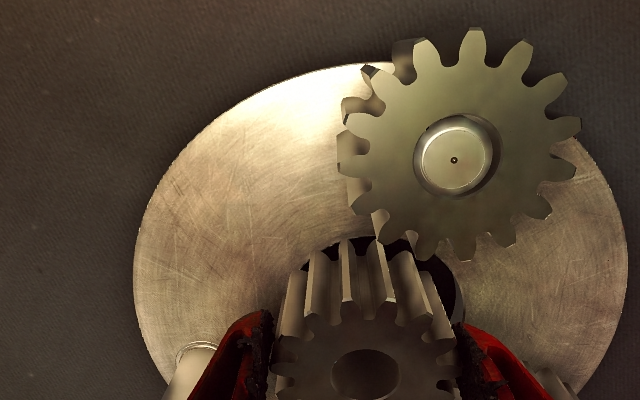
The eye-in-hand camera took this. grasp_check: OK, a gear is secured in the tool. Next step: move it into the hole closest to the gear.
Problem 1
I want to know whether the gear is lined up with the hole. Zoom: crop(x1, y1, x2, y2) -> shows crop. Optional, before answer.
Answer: crop(170, 40, 530, 400)
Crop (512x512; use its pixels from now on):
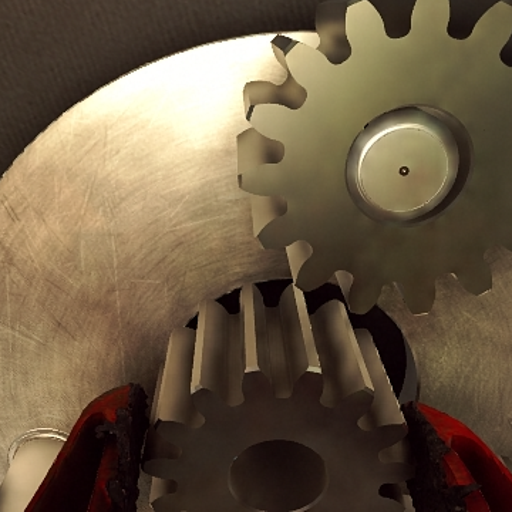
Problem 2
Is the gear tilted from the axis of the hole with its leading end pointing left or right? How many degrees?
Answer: 0 deg
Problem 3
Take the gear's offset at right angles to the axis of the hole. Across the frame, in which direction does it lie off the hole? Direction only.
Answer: left
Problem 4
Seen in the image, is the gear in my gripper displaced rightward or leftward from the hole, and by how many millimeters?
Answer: Leftward, 3.5 mm
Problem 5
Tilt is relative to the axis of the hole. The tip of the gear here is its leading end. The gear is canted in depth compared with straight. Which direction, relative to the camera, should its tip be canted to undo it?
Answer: Away from the camera
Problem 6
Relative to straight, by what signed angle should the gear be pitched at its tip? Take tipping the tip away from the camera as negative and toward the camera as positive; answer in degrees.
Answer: -2°
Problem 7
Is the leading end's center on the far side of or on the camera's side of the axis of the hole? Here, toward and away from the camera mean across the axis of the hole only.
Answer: camera's side
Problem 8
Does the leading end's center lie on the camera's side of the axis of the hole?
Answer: yes
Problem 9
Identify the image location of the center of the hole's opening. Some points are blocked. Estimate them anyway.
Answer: (288, 394)
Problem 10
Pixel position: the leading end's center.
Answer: (268, 376)
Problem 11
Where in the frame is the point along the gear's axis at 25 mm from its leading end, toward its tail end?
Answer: (278, 478)
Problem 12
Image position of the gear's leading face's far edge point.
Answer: (279, 459)
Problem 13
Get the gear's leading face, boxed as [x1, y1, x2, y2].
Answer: [160, 281, 379, 458]
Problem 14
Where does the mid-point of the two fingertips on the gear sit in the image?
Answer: (272, 426)
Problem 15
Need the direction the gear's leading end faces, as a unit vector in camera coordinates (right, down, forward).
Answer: [0.03, -0.39, 0.92]
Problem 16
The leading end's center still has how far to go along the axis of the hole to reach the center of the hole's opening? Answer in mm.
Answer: 1.2 mm
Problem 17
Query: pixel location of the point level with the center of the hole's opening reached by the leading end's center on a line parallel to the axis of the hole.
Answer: (268, 373)
